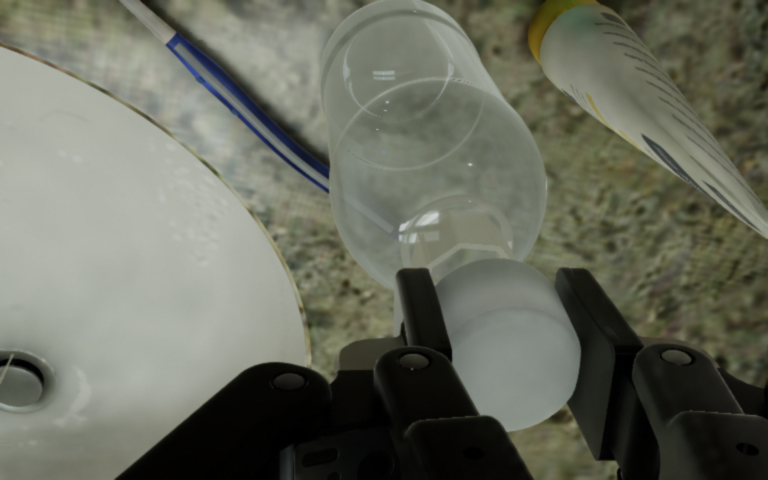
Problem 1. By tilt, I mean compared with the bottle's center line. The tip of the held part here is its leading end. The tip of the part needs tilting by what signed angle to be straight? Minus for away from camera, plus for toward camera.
+4°

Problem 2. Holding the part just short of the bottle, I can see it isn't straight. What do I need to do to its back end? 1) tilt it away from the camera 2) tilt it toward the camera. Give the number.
1

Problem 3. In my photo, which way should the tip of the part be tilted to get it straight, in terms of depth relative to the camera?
Toward the camera

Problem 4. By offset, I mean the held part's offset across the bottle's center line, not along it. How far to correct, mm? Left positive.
2 mm

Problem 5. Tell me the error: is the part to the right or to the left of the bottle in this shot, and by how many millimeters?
To the right, 2 millimeters

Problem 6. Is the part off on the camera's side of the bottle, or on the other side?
the camera's side

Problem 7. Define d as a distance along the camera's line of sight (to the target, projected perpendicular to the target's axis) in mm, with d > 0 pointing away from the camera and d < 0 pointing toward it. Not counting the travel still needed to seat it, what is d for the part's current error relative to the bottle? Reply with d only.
-4
